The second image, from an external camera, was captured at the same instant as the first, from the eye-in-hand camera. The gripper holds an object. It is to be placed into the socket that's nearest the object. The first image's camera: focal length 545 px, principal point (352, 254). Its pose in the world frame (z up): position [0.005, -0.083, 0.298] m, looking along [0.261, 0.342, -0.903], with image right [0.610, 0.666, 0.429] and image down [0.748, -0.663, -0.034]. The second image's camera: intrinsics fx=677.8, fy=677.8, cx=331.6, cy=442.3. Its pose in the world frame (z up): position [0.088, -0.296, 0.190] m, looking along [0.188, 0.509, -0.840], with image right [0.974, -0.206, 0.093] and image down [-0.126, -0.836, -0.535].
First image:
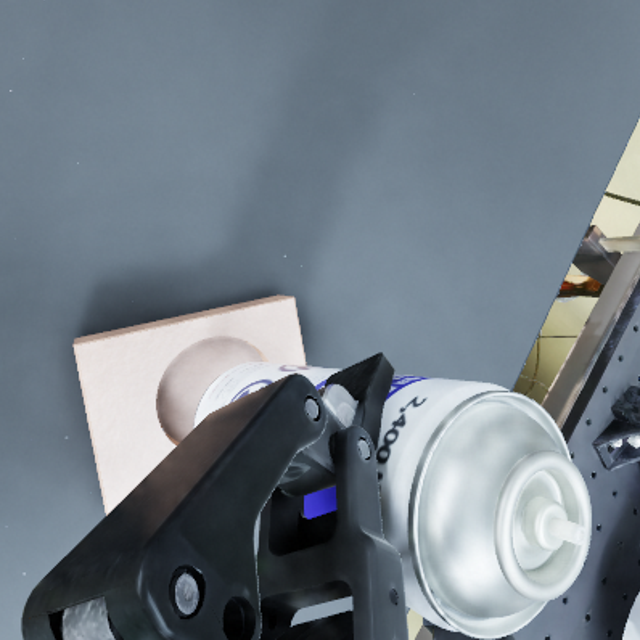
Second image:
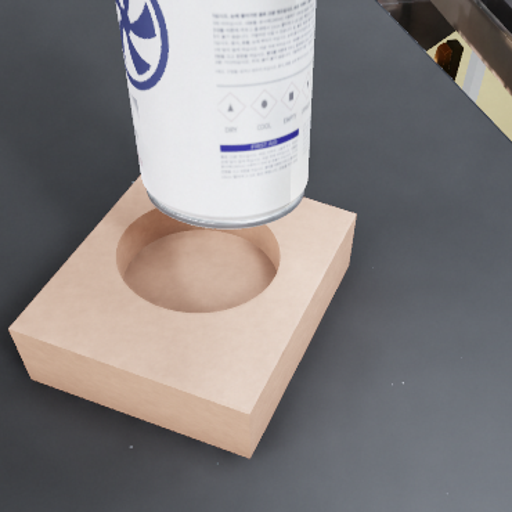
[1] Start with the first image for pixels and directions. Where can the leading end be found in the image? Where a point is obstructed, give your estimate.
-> (250, 422)
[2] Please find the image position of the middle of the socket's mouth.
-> (219, 396)
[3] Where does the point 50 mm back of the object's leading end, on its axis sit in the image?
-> (294, 437)
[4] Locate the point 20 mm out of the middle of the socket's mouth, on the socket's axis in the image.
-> (227, 404)
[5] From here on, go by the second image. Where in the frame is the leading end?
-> (226, 187)
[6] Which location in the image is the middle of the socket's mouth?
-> (199, 253)
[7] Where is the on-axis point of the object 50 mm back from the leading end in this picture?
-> (219, 40)
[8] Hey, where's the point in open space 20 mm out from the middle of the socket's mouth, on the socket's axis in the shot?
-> (195, 212)
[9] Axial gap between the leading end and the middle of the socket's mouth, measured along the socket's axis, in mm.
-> 29.0 mm
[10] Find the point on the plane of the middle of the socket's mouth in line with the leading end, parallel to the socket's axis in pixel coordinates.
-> (229, 247)
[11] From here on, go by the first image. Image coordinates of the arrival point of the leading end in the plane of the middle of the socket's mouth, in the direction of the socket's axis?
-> (236, 409)
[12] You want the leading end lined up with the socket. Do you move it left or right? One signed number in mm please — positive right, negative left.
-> -9.5
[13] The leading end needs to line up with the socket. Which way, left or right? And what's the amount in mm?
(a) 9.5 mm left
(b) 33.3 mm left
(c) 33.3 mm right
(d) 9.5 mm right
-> a
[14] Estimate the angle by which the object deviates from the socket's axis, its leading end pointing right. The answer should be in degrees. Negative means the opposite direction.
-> -7
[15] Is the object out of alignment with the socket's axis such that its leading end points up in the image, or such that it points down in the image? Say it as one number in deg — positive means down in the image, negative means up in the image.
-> 5
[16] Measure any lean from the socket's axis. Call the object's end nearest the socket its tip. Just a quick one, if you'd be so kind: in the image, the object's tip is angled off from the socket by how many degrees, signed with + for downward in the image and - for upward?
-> +5°
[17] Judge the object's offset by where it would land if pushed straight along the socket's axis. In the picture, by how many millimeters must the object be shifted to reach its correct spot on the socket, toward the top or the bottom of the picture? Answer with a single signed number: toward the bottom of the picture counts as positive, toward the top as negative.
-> -7.8 mm
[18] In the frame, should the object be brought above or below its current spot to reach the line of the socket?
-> Above
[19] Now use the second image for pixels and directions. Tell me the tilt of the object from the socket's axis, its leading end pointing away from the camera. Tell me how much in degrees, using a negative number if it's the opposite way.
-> -9
